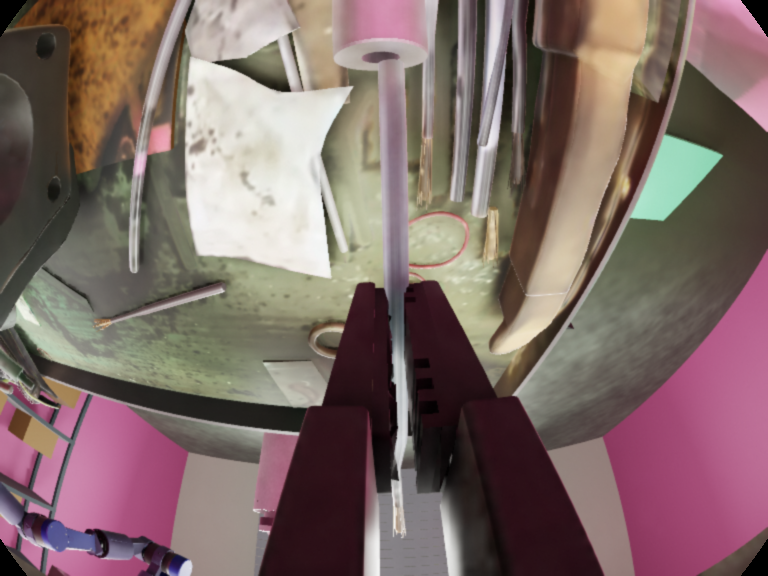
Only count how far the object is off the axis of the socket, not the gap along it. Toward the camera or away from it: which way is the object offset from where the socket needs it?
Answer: Toward
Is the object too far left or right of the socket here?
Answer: right
